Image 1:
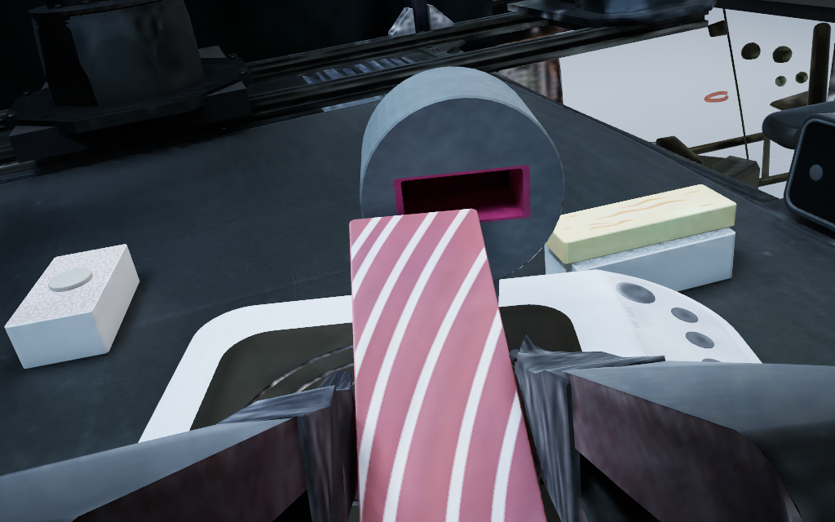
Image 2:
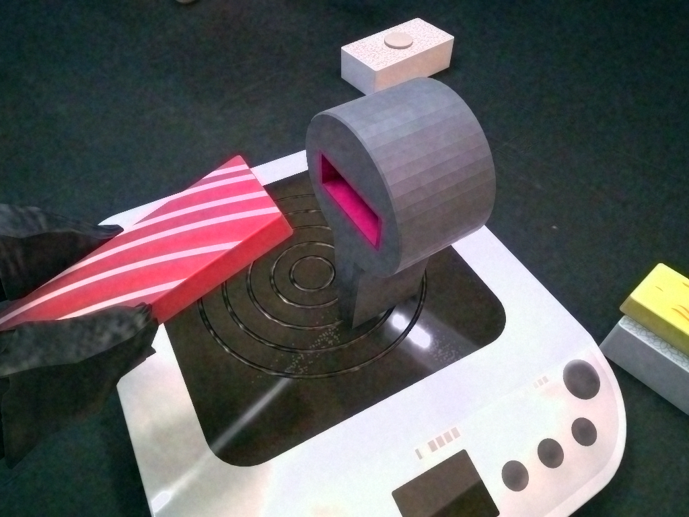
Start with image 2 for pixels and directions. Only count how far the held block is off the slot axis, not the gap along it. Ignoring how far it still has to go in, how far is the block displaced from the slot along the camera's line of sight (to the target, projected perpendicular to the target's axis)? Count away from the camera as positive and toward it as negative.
+6.6 mm

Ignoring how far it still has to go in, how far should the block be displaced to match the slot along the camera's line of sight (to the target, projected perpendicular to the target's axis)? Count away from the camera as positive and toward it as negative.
-6.6 mm

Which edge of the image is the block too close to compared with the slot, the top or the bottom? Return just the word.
top

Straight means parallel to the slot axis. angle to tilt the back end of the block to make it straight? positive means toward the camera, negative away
+12°

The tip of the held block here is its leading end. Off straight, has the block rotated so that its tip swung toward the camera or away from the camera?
Toward the camera

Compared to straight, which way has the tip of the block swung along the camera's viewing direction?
Toward the camera

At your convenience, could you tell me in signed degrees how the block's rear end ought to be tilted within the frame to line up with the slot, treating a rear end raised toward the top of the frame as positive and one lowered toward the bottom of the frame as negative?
+11°

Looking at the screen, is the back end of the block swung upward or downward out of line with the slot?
downward
